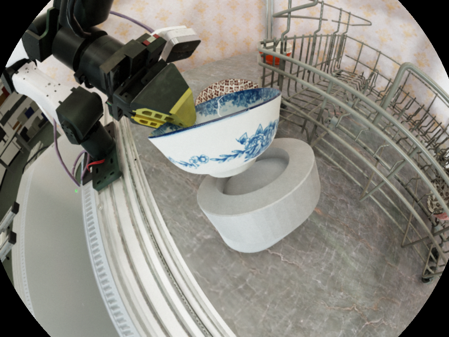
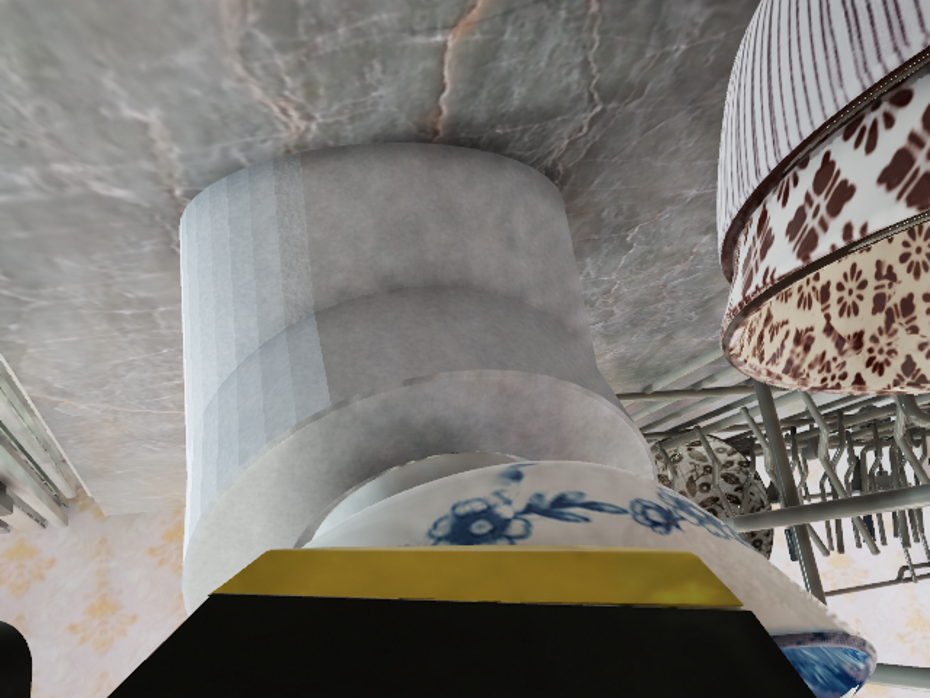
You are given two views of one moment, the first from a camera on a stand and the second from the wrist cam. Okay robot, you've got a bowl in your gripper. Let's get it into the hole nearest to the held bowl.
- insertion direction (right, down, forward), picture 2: [-0.26, -0.57, 0.78]
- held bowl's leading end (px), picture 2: [428, 527]
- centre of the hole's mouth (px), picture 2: [438, 563]
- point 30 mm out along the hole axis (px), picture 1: [236, 137]
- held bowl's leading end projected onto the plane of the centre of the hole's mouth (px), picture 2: [421, 504]
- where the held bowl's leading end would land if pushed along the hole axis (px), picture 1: [234, 167]
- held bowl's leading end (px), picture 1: [231, 162]
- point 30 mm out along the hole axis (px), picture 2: [473, 685]
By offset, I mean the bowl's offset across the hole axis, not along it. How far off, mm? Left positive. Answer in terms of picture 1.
13.7 mm
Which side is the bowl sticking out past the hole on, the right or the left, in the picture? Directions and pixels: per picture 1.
left
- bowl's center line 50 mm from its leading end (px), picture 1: [213, 112]
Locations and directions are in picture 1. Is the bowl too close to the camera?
No.
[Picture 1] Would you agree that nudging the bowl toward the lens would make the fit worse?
No
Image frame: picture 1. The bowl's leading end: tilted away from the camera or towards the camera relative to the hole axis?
away
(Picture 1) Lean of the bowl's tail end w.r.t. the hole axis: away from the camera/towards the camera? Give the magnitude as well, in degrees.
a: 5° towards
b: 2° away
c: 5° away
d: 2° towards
a
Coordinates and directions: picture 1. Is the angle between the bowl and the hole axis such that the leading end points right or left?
left
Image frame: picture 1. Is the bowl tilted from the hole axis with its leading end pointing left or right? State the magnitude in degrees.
left, 8°
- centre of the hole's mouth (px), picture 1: [251, 167]
